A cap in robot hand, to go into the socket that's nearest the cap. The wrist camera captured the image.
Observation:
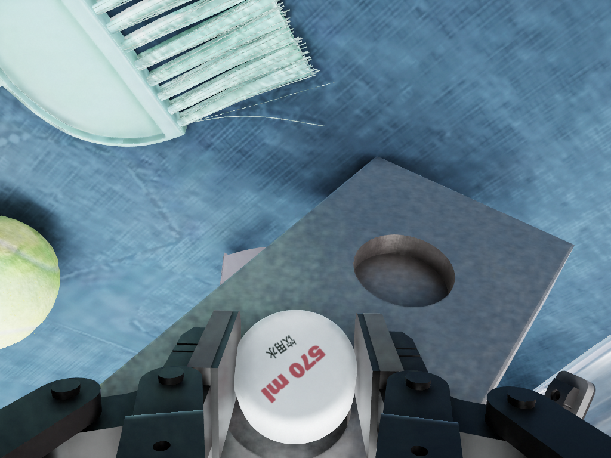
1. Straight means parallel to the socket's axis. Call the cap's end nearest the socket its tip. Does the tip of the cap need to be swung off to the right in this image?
No.
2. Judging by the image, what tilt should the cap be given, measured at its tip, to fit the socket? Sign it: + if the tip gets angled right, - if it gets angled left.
-5°
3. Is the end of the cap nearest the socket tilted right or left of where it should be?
right
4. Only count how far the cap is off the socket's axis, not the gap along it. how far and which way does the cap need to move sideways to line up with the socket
2.2 mm left
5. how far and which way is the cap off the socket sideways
2.2 mm right
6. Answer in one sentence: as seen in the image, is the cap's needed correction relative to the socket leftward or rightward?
Its needed correction is leftward.
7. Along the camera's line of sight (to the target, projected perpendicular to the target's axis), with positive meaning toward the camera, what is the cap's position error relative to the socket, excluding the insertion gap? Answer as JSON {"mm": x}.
{"mm": -1.0}
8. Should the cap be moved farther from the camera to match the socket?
No
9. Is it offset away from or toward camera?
Away
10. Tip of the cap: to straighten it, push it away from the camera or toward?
Toward
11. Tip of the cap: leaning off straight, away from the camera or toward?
Away
